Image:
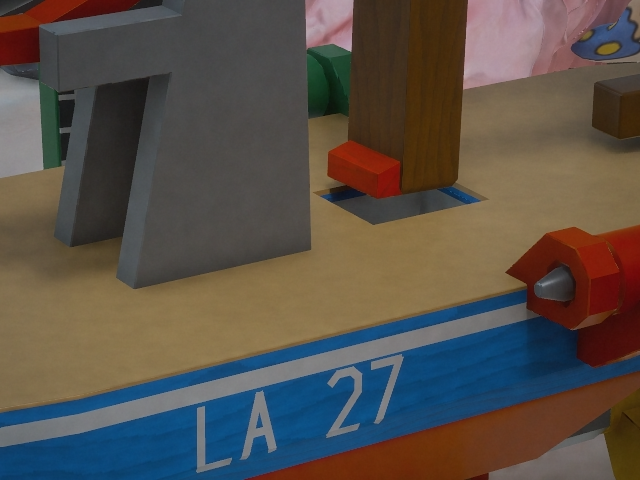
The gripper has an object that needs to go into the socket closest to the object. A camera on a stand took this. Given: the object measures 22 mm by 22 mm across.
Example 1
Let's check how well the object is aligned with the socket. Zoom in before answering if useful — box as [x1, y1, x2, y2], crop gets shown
[170, 10, 530, 370]
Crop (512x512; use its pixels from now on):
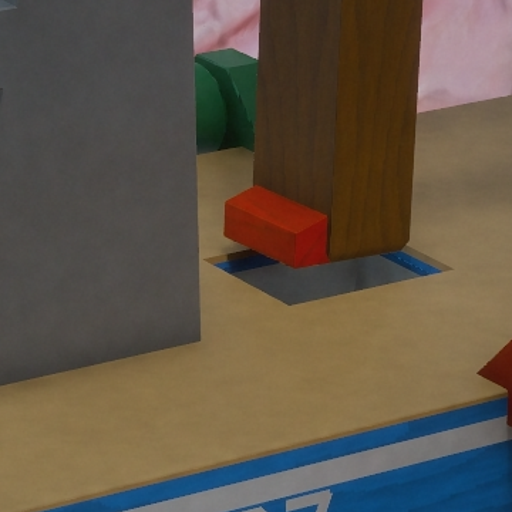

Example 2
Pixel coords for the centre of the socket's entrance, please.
(328, 264)

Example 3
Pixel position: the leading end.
(313, 243)

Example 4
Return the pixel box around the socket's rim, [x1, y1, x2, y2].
[204, 225, 452, 305]

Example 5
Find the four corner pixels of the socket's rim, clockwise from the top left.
(204, 259), (364, 225), (452, 269), (289, 305)

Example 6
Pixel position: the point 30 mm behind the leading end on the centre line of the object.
(322, 62)

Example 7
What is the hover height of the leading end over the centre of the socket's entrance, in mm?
2.7 mm

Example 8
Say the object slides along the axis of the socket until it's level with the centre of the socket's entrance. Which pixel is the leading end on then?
(313, 259)

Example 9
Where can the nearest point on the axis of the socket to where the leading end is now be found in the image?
(328, 248)

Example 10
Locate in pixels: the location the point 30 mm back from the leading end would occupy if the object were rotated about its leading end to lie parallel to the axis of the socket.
(317, 64)

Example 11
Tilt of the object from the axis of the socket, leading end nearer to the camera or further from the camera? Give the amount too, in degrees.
Nearer, 3 degrees

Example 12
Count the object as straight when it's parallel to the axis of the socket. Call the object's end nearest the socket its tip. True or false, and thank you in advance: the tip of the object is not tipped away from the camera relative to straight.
True

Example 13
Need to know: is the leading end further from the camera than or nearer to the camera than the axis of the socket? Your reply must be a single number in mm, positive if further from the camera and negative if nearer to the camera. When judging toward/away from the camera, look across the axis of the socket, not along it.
+2.1

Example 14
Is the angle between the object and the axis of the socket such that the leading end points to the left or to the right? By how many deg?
Left, 1 degree

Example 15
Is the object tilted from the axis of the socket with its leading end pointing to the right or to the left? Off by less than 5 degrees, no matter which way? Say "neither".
neither
